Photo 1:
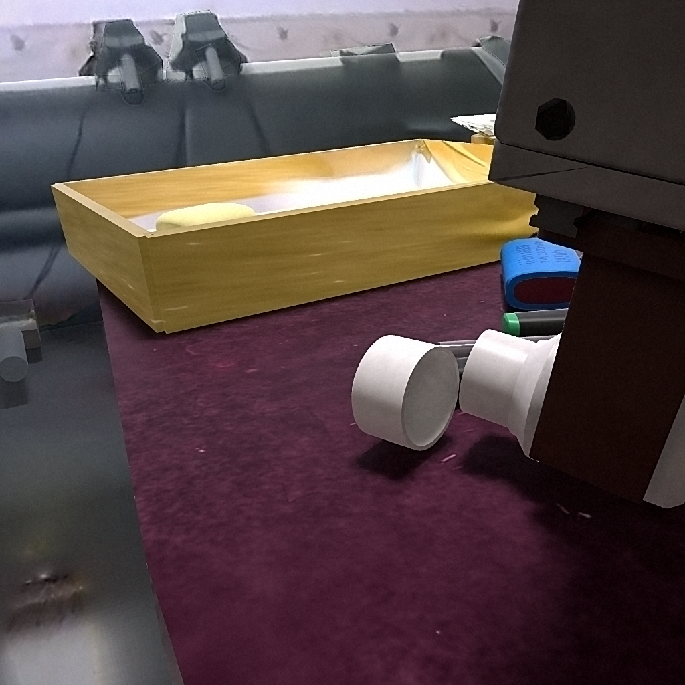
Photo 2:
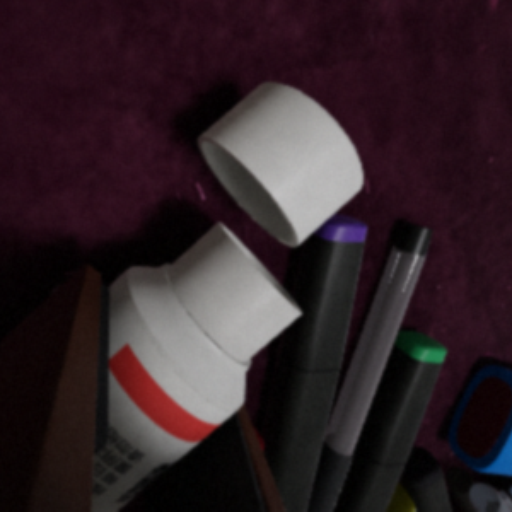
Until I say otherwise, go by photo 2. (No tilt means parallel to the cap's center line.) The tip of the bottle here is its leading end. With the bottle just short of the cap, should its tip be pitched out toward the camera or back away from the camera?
Back away from the camera
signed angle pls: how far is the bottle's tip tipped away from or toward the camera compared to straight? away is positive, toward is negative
-10°
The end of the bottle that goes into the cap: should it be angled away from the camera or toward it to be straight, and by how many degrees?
Away from the camera, 10°
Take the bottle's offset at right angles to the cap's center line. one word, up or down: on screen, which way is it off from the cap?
down
